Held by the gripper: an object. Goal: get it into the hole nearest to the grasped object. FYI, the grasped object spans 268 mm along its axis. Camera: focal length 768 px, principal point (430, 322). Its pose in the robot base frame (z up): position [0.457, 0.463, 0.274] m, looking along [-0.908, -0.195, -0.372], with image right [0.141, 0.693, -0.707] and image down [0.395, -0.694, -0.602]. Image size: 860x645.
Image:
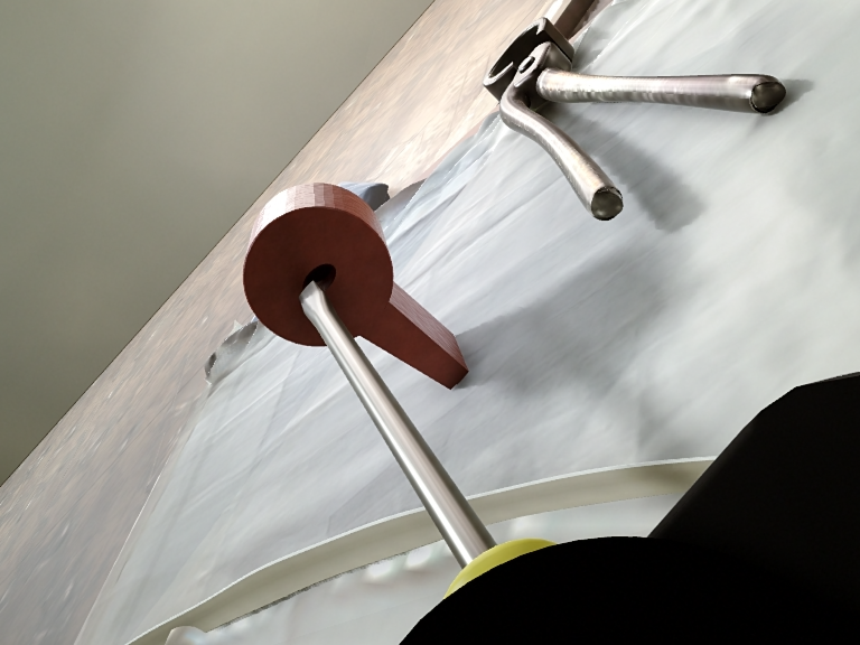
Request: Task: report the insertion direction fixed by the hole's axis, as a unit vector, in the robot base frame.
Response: [-1.00, 0.00, 0.00]

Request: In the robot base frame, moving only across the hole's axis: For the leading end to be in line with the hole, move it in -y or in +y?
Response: +y

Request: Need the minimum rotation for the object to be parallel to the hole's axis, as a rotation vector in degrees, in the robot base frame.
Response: [0, -8, -9]

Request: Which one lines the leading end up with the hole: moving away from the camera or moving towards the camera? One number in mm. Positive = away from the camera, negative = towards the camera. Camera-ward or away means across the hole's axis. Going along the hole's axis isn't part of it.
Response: -2.7

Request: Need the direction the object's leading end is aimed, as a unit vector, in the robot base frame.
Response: [-0.98, -0.16, 0.14]

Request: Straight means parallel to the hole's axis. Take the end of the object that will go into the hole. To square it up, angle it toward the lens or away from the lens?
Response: Toward the lens

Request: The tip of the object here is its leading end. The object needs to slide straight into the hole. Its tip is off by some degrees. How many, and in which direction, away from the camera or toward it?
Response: 2 degrees, away from the camera.
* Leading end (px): (306, 289)
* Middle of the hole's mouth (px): (319, 279)
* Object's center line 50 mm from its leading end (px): (344, 348)
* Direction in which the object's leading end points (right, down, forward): [-0.35, -0.36, 0.86]
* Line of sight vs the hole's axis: 20°
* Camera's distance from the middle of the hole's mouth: 25.9 cm
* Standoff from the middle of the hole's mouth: 1.7 mm
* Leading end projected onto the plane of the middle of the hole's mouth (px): (306, 287)
